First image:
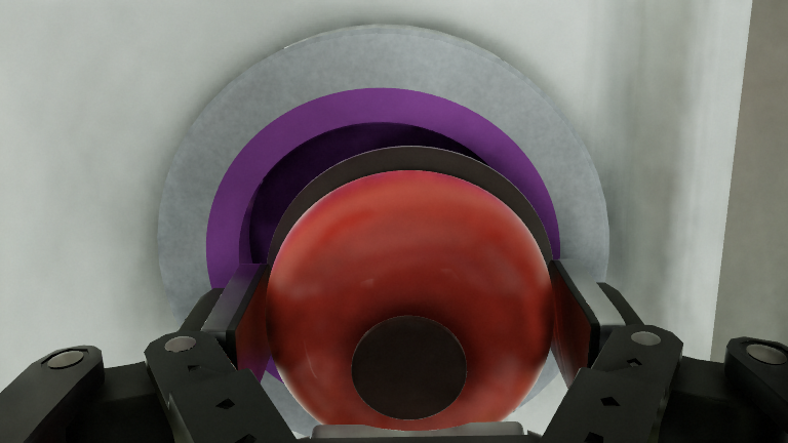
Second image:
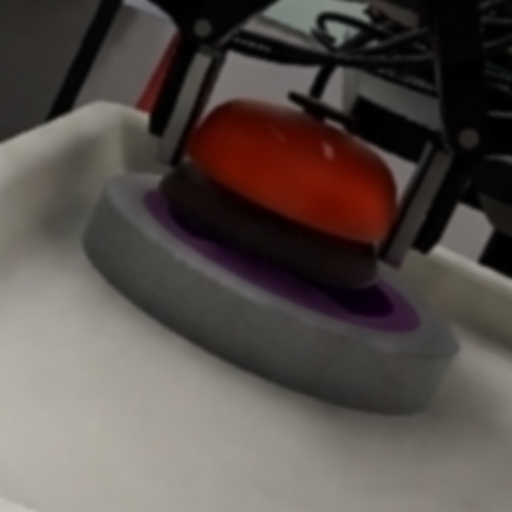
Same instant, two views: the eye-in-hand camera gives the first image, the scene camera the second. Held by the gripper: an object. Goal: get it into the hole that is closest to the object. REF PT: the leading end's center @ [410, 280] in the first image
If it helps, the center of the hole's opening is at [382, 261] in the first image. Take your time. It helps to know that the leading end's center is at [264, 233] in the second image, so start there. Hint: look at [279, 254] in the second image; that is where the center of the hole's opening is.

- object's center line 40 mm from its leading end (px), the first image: [413, 361]
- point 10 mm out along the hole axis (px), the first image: [381, 277]
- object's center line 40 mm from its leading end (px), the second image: [316, 115]
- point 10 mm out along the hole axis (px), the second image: [293, 225]
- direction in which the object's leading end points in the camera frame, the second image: [-0.37, 0.91, 0.18]
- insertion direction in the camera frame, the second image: [-0.38, 0.91, 0.18]
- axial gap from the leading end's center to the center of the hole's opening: 0.003 m
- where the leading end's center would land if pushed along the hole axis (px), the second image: [259, 242]
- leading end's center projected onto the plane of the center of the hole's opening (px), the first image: [409, 274]

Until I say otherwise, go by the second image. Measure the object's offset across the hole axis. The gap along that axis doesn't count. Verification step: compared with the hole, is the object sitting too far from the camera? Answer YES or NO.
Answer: YES

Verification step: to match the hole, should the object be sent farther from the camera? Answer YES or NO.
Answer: NO

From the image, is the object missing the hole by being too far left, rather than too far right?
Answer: Yes

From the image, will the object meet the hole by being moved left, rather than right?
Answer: No

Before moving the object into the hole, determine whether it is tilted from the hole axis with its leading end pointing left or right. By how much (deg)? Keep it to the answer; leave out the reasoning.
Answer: 0 deg

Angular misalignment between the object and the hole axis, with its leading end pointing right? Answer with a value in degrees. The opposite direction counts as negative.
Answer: 0

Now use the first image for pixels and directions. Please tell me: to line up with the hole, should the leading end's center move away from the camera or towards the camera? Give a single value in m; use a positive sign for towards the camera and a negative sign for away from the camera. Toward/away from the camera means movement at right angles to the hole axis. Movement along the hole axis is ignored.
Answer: 0.003

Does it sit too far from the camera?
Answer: Yes.
